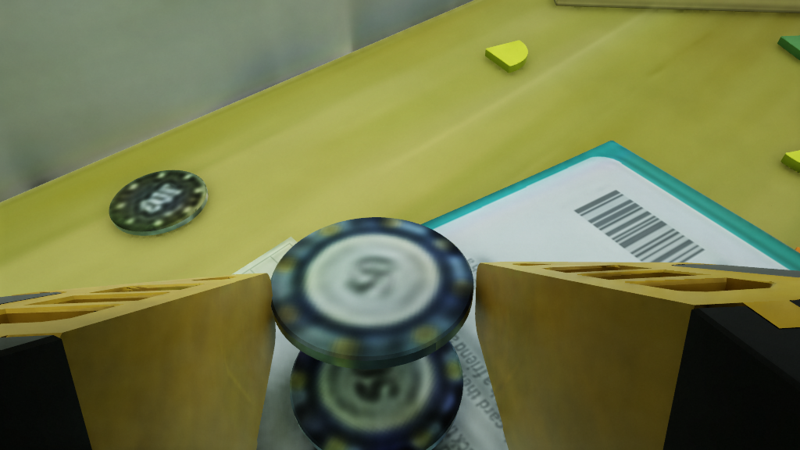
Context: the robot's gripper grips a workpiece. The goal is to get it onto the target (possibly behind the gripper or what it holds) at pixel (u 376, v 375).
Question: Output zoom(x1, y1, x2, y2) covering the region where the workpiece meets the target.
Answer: zoom(130, 30, 550, 450)
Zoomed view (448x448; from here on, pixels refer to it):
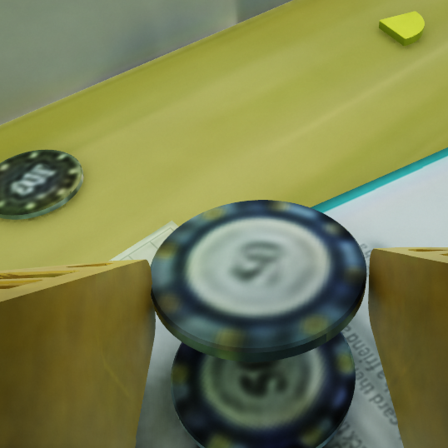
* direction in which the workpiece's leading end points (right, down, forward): [0.01, 0.79, 0.61]
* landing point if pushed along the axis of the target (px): (264, 351)
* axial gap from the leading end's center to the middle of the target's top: 26.5 mm
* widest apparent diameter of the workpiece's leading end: 215 px
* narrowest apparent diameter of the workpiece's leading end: 152 px

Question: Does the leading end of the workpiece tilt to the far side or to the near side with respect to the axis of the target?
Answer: near side

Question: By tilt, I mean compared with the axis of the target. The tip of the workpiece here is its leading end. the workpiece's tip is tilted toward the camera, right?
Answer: yes
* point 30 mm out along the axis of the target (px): (256, 281)

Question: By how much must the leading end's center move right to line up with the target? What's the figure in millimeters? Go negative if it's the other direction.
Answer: -0.6

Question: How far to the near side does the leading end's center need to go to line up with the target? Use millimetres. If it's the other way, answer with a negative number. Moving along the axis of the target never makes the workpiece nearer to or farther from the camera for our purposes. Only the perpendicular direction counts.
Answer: 4.1

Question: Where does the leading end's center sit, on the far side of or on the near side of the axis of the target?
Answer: far side
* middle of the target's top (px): (263, 368)

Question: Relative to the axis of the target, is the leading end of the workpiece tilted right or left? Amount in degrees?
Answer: left, 0.9°
